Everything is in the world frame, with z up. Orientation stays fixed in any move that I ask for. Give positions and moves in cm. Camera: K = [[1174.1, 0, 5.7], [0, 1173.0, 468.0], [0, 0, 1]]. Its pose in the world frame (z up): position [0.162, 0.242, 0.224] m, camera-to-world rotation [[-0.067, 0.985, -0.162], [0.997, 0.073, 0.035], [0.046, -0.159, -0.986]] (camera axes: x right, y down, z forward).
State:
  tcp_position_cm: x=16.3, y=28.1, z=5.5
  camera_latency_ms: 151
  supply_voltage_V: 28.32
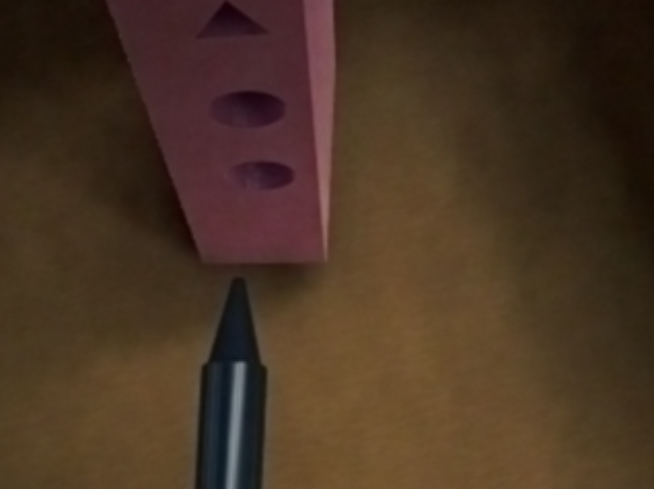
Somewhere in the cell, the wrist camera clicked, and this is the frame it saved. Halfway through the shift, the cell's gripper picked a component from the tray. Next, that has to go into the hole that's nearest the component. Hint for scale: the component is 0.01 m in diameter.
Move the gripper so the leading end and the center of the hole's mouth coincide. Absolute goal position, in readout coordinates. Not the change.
x=13.3, y=28.2, z=5.1
